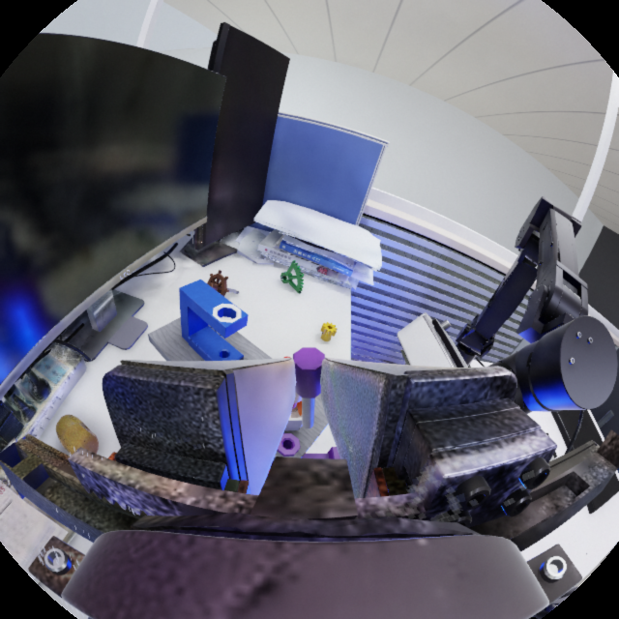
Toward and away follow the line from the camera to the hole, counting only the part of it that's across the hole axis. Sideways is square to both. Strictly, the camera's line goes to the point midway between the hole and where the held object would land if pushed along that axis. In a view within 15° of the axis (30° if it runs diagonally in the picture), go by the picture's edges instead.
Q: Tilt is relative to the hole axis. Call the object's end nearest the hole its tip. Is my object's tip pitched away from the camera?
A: Yes.

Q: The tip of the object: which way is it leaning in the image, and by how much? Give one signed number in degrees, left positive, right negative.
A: -13°

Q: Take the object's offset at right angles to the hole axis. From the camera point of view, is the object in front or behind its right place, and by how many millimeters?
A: In front, 4.8 mm

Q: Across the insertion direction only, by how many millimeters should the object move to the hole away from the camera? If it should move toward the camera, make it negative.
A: +4.8 mm

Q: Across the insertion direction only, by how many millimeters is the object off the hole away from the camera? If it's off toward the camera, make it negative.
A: -4.8 mm

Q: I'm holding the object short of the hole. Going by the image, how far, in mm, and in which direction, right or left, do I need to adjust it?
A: 6.0 mm, left
